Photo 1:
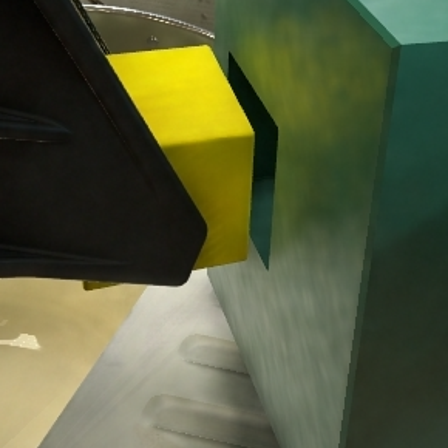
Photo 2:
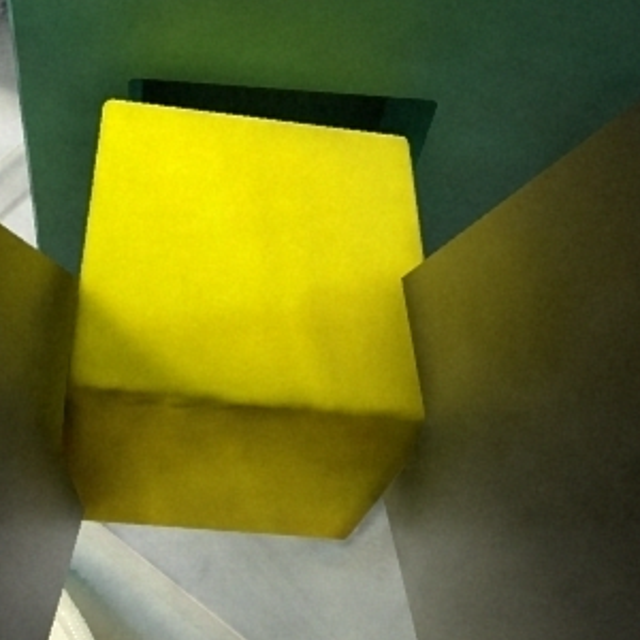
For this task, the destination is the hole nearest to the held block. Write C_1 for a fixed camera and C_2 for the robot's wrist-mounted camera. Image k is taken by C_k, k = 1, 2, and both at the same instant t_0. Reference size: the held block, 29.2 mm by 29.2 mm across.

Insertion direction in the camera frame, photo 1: [0.91, -0.11, 0.41]

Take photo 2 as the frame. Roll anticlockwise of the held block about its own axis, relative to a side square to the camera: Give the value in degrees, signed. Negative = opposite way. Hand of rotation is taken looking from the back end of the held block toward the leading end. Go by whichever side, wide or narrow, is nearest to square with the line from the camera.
-9
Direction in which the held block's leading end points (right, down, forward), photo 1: [0.91, -0.14, 0.40]
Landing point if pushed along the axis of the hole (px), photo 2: [234, 187]

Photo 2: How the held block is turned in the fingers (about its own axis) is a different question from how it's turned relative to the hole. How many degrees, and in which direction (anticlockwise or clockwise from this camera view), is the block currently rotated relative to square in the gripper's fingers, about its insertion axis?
10°, clockwise

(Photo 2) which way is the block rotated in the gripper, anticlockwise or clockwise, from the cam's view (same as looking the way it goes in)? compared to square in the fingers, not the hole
clockwise
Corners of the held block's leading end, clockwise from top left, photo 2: [104, 95], [409, 134], [333, 292], [87, 266]

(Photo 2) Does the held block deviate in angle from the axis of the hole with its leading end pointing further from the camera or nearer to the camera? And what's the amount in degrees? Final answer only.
2 degrees nearer
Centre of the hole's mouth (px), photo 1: [248, 159]
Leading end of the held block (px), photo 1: [228, 151]

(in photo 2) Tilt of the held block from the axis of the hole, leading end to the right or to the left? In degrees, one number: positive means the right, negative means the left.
0
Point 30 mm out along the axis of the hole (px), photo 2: [268, 452]
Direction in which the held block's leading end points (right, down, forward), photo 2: [0.01, -0.78, 0.63]
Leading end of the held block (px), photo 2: [233, 206]
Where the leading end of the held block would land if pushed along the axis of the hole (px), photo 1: [242, 150]
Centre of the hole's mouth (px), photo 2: [268, 188]

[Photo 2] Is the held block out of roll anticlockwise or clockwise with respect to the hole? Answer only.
Clockwise

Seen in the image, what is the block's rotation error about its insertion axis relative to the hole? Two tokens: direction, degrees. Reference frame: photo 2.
clockwise 5
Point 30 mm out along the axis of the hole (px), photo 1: [77, 179]
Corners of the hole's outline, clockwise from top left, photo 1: [228, 49], [278, 128], [268, 272], [223, 183]

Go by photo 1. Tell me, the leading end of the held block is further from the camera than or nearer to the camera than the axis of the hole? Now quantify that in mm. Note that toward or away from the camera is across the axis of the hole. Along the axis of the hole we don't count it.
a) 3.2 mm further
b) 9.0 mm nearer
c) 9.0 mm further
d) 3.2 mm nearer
a

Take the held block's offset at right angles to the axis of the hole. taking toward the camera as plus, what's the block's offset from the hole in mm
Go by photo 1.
-3.2 mm
